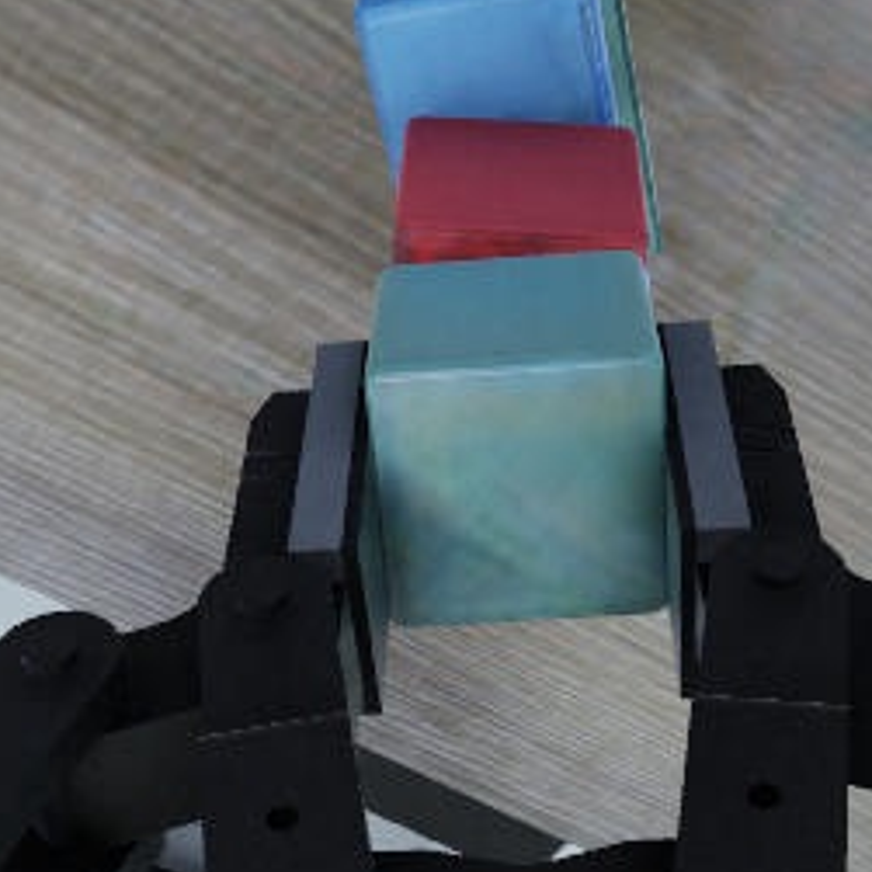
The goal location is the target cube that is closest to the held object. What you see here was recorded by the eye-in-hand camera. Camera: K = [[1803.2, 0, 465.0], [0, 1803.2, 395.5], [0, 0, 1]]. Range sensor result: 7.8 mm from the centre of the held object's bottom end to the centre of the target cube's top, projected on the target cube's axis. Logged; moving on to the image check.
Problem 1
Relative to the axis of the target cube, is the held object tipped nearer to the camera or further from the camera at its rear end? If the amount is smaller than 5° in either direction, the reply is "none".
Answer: Nearer

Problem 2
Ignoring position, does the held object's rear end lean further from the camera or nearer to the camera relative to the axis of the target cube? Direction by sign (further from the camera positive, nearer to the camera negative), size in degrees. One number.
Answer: -8

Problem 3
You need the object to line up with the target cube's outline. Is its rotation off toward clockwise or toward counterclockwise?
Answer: It's off toward counterclockwise.

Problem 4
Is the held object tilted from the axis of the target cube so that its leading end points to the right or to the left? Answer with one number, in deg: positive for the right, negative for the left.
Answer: 0
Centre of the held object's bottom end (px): (516, 377)
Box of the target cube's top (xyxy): [388, 223, 648, 446]
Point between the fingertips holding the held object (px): (520, 433)
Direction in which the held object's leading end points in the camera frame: [0.02, -0.44, 0.90]
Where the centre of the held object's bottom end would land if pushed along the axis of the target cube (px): (516, 341)
